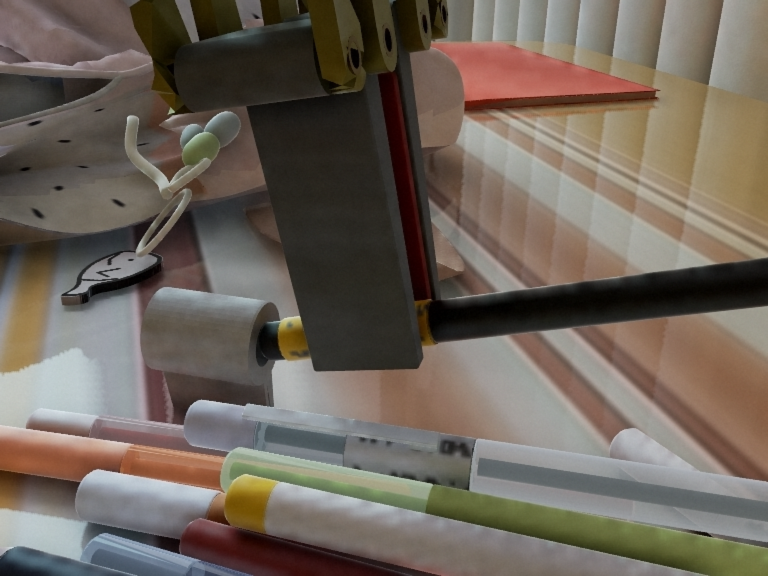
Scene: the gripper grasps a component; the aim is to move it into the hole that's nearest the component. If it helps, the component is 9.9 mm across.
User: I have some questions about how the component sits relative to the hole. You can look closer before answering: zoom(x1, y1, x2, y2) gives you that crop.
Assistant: zoom(220, 290, 320, 390)
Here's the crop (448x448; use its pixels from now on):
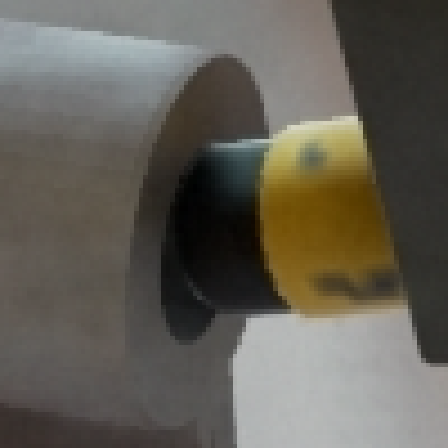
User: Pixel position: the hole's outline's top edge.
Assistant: [218, 138]
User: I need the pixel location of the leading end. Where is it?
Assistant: [206, 234]
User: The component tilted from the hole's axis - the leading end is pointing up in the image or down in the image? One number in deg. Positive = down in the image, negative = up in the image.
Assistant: 14
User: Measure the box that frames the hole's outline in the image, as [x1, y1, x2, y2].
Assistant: [160, 139, 240, 343]
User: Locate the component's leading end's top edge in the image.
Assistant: [202, 148]
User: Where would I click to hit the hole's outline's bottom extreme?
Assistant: [184, 344]
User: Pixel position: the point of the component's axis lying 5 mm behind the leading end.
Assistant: [294, 224]
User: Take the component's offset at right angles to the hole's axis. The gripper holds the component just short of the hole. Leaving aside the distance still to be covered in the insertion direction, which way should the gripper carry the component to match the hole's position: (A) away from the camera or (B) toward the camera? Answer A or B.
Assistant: A
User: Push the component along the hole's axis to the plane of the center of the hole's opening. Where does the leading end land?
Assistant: [183, 231]
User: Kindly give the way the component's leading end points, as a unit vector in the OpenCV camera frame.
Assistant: [-0.94, 0.13, 0.33]
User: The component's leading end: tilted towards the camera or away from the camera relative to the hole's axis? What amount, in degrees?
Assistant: Away, 8 degrees
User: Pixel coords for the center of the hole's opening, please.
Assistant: [201, 241]
